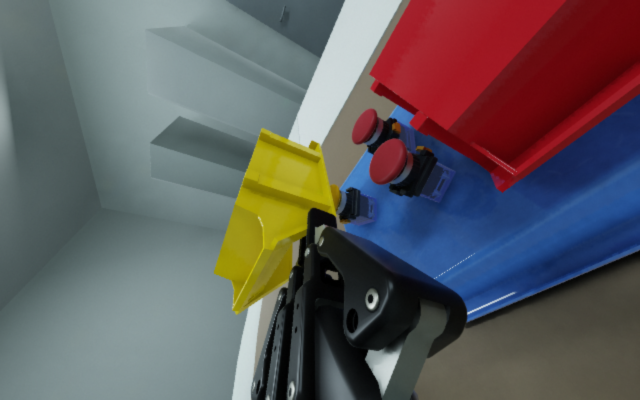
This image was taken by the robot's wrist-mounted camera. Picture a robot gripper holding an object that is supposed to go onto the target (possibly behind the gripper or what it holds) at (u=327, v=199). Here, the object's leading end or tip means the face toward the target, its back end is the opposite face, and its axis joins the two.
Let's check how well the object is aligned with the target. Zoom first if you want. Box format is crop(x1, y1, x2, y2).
crop(230, 100, 480, 350)
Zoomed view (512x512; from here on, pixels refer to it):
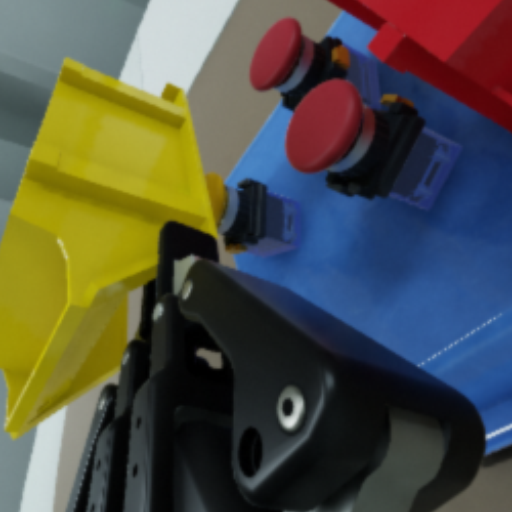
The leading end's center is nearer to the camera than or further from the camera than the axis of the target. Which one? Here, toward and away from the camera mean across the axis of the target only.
Further
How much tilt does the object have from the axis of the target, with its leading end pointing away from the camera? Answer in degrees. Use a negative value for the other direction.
-2
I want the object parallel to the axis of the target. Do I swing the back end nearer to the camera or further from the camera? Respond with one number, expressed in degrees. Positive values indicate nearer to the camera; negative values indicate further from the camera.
2
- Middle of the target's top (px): (199, 202)
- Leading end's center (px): (155, 217)
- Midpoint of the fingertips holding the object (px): (181, 246)
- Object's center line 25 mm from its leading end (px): (116, 205)
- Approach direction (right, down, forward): [0.88, 0.26, 0.39]
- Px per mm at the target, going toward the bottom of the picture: 1.7
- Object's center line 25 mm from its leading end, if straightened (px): (116, 206)
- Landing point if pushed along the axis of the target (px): (184, 224)
